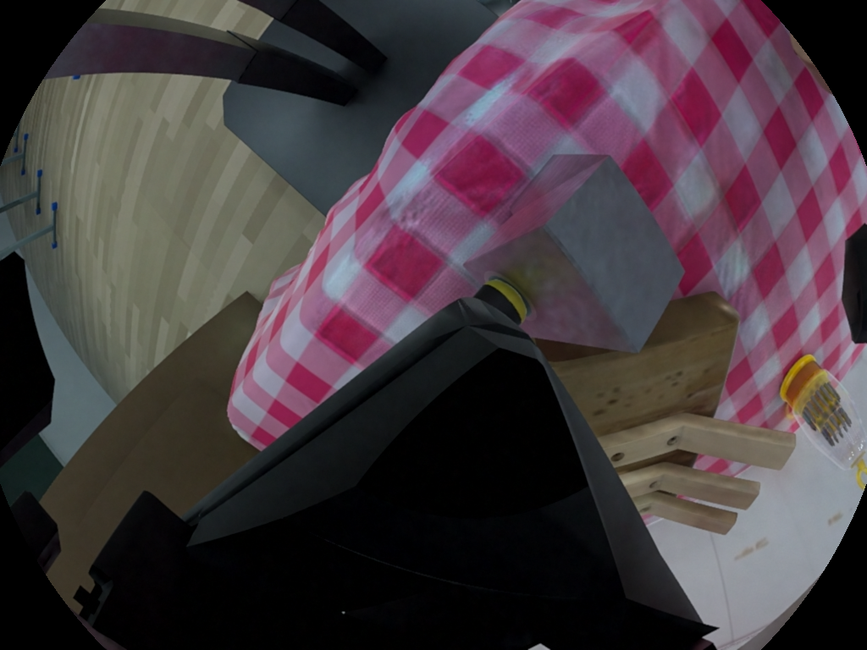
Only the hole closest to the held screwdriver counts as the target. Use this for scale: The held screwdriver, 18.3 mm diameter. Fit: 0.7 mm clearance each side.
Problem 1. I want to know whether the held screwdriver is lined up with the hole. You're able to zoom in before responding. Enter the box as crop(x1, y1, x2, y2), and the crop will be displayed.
crop(480, 240, 590, 350)
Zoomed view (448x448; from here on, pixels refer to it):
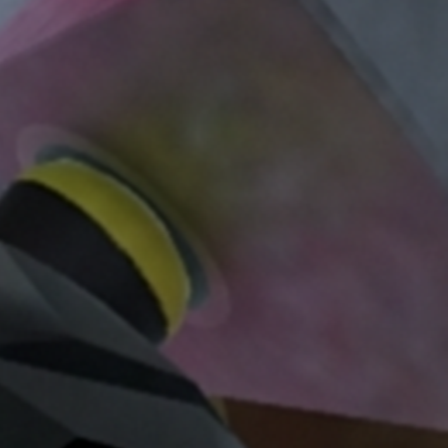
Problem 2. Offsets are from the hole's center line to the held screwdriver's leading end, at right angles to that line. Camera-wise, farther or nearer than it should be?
Nearer
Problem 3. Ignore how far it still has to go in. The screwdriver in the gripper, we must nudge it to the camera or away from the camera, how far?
Away from the camera, 4 mm.
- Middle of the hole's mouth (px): (120, 228)
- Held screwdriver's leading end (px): (130, 221)
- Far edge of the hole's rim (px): (96, 254)
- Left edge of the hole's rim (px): (36, 151)
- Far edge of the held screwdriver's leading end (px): (109, 245)
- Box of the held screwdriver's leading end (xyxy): [61, 147, 202, 293]
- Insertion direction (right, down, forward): [0.69, -0.71, 0.11]
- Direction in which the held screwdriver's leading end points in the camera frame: [0.73, -0.67, 0.11]
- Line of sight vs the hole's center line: 70°
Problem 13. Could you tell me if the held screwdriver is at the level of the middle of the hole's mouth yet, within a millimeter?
Yes
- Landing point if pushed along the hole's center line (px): (133, 218)
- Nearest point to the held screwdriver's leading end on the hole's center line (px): (117, 231)
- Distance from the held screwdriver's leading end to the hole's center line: 4 mm
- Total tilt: 3°
